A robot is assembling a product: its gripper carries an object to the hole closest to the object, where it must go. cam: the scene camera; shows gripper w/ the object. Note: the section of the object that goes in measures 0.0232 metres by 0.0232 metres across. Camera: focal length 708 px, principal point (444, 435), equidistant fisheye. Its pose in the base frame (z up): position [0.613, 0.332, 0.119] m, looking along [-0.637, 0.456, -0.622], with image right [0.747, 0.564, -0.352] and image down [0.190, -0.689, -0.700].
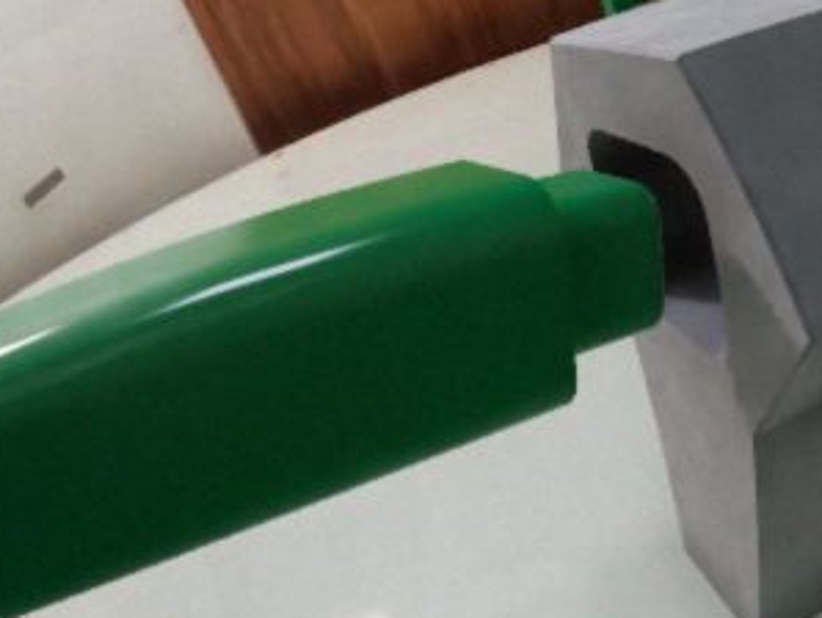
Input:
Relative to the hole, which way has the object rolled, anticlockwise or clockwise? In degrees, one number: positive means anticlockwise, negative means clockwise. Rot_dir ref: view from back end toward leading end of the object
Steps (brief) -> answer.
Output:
Across its leading end, its midline runs from (613, 173) to (623, 312)
Matched to the hole, that would run from (615, 173) to (621, 311)
So it's rolled about 2° anticlockwise
Answer: 2
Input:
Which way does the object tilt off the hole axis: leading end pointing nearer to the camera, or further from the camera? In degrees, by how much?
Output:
Further, 14°
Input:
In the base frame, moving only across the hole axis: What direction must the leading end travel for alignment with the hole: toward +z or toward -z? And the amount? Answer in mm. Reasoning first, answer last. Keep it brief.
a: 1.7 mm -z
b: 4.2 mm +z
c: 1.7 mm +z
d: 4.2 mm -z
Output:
Move toward the bottom of the picture ≈ 1.3 mm, along [0.42, -0.30, -0.85]
Move further from the camera ≈ 5.9 mm, along [-0.70, 0.50, -0.52]
z: 1.3 × -0.85 + 5.9 × -0.52 = -4.2 mm
Answer: d
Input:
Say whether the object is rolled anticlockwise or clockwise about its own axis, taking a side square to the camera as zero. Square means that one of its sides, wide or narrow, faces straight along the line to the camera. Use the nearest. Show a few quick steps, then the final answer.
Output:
Across its leading end, its midline runs from (613, 173) to (623, 312)
Square to the camera, that would run from (597, 174) to (640, 315)
So it's rolled about 23° clockwise
Answer: Clockwise
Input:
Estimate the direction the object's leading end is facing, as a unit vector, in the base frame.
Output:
[0.44, 0.87, -0.24]
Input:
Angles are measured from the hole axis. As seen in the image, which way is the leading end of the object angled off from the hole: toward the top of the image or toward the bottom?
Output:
bottom
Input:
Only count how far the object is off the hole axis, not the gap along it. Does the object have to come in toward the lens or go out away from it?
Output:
out
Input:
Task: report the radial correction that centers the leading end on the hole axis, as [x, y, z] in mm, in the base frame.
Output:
[-3.6, 2.6, -4.2]
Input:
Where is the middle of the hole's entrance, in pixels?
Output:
(655, 240)
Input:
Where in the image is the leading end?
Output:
(619, 245)
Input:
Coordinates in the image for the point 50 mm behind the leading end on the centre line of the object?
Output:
(158, 397)
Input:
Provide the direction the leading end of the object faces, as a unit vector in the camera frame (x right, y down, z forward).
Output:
[0.90, -0.35, 0.26]
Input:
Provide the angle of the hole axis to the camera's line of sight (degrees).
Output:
67°
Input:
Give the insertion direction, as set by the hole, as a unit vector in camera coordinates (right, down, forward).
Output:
[0.89, -0.45, 0.00]
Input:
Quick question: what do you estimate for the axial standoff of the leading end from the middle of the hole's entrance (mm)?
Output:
6.7 mm
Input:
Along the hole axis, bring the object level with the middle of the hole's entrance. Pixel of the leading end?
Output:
(668, 222)
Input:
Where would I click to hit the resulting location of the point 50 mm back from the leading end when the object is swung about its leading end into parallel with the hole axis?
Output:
(208, 451)
